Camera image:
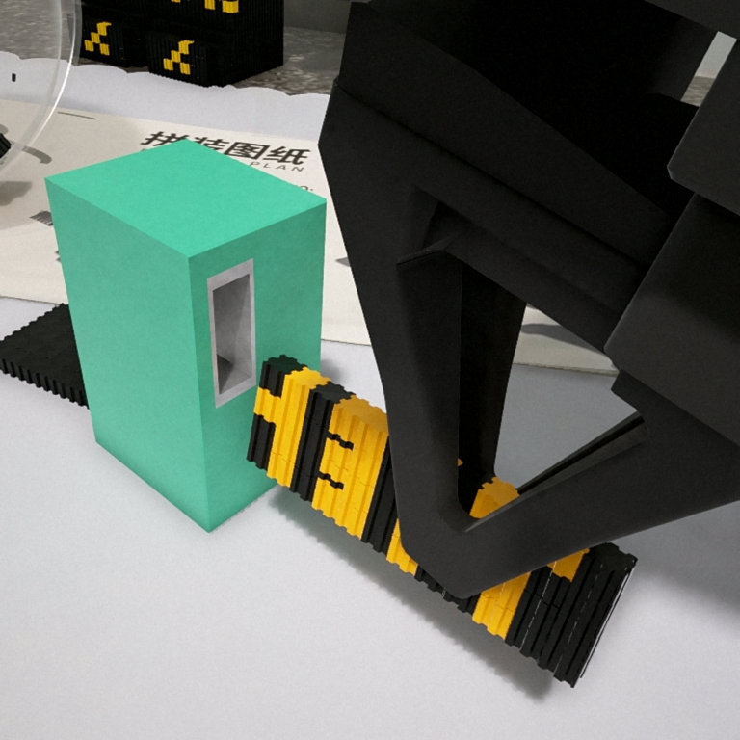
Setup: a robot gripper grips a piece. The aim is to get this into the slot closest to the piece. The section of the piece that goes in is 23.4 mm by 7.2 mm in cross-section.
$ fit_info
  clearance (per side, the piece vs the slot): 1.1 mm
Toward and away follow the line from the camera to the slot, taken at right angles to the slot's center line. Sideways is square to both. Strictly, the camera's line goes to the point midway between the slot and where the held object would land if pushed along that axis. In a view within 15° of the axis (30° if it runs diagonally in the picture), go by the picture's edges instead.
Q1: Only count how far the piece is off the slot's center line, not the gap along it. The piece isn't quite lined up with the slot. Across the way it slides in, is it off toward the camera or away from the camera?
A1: away

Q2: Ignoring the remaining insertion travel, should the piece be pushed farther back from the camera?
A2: No.

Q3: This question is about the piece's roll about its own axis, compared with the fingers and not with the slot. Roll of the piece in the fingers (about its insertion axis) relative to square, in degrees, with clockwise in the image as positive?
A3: 6°

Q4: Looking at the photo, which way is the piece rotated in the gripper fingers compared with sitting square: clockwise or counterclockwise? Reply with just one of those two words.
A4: clockwise

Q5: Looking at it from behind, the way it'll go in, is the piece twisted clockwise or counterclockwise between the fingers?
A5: clockwise

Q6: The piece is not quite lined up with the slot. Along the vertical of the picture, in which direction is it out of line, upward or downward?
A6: Downward

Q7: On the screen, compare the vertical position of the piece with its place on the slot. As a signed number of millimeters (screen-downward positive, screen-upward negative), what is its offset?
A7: +9 mm

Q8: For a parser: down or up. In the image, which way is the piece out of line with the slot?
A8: down

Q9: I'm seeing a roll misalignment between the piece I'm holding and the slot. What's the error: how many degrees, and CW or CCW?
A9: 14° CW
